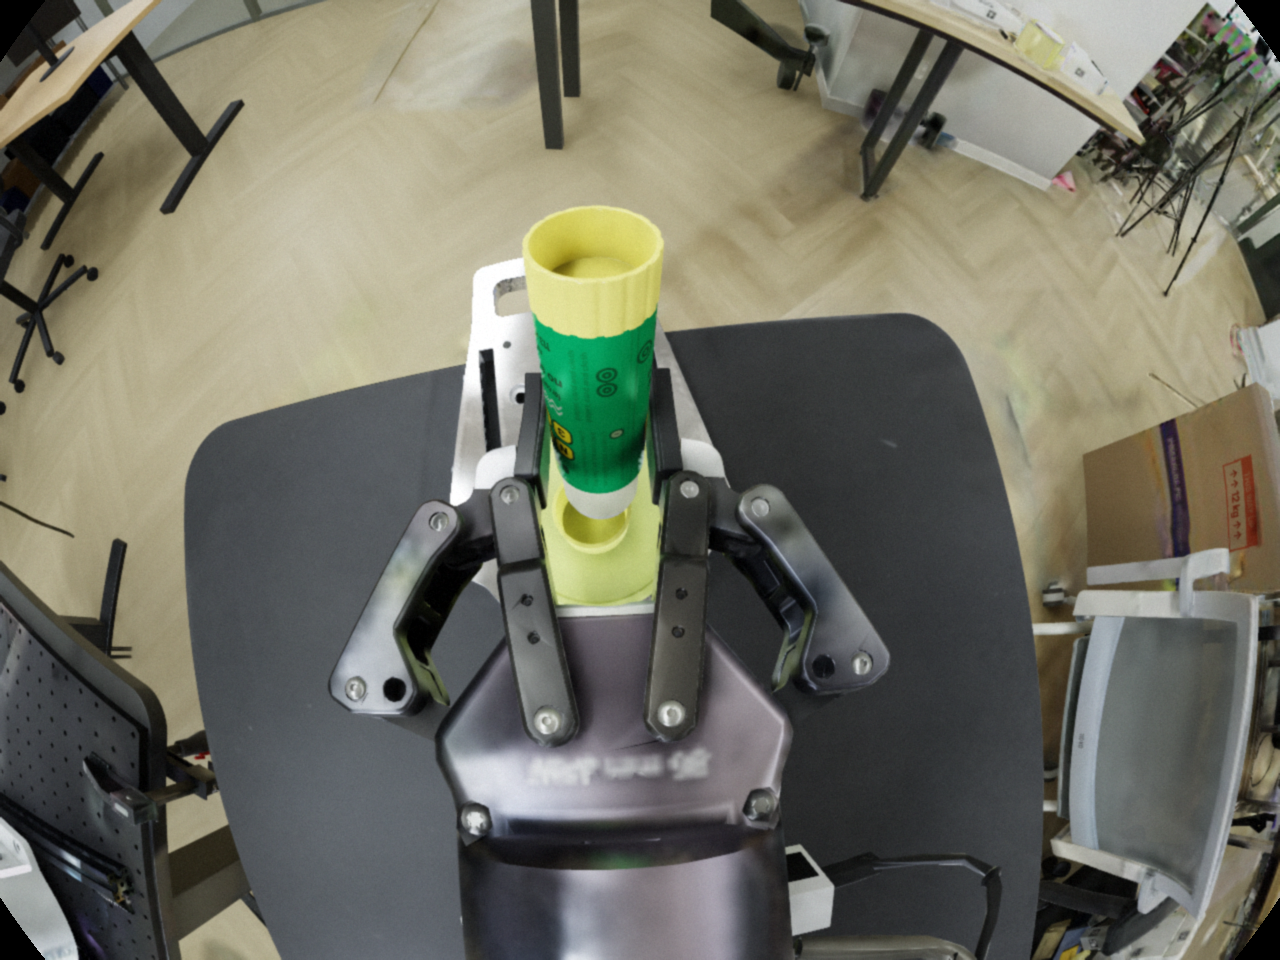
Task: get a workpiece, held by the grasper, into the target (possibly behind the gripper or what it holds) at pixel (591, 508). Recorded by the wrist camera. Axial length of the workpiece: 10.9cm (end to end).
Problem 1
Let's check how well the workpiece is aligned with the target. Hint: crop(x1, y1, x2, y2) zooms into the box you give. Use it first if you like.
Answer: crop(450, 280, 800, 630)
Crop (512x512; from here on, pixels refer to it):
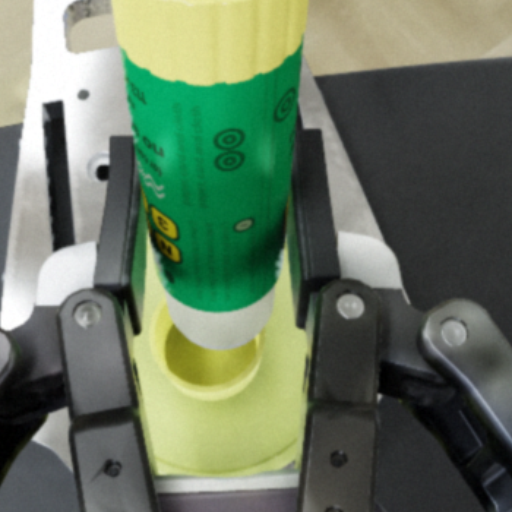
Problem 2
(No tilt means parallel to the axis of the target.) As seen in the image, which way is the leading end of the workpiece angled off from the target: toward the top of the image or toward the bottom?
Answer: bottom
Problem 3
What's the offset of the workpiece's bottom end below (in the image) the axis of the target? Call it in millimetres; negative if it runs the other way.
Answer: -5.8
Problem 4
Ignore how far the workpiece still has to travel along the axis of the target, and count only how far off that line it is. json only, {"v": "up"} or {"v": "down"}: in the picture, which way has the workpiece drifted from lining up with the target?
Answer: {"v": "up"}
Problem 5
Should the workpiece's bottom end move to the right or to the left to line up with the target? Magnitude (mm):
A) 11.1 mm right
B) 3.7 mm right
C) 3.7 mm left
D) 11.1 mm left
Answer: C
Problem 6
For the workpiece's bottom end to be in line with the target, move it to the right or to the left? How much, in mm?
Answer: Left, 3.7 mm
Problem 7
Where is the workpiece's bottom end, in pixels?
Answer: (221, 307)
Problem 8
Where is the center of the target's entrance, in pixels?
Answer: (207, 334)
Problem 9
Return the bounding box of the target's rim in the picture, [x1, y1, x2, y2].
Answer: [154, 283, 259, 386]
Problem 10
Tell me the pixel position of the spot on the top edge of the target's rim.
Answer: (208, 283)
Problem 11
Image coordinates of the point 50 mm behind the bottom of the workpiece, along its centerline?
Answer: (216, 188)
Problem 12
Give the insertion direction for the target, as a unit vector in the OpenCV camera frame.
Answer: [-0.05, 0.22, 0.97]
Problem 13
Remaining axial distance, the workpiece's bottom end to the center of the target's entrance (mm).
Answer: Can't tell exactly when looking along the axis: roughly 0 to 12 mm. A look from the side would settle it.
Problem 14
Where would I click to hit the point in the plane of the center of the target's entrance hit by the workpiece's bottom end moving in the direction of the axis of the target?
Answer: (221, 312)
